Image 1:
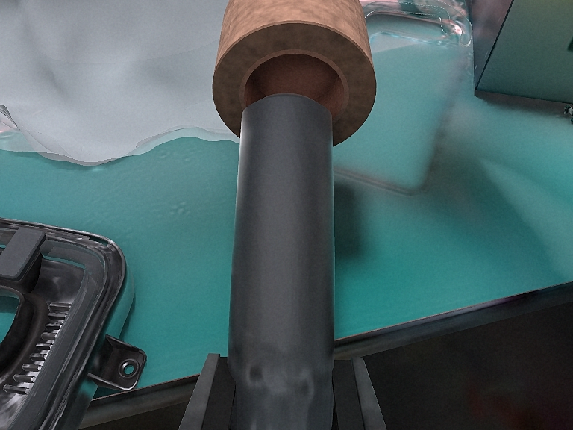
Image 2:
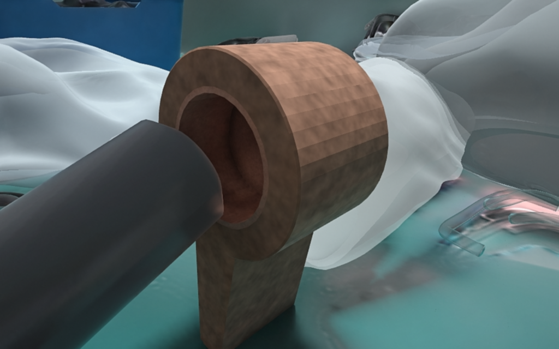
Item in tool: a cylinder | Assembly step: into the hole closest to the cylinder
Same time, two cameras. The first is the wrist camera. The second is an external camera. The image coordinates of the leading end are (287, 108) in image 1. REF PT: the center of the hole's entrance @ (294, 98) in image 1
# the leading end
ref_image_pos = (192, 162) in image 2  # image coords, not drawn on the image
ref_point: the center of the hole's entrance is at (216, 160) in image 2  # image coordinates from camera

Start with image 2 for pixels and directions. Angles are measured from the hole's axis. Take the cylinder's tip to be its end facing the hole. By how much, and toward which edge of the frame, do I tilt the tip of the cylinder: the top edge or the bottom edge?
20° toward the bottom edge

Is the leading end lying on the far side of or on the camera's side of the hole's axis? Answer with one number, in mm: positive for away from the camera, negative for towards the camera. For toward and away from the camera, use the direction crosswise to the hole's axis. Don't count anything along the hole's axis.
+2.4

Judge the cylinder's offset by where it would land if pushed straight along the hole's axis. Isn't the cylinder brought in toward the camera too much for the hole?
No

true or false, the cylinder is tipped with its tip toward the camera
true
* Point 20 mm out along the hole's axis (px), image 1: (294, 129)
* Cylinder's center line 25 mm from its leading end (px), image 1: (285, 163)
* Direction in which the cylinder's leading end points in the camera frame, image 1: [0.03, -0.97, 0.24]
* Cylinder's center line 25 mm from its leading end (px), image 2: (126, 213)
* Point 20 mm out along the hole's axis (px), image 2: (161, 176)
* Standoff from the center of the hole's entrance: 7.2 mm
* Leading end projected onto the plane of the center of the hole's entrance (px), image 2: (211, 157)
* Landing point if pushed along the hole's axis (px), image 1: (287, 97)
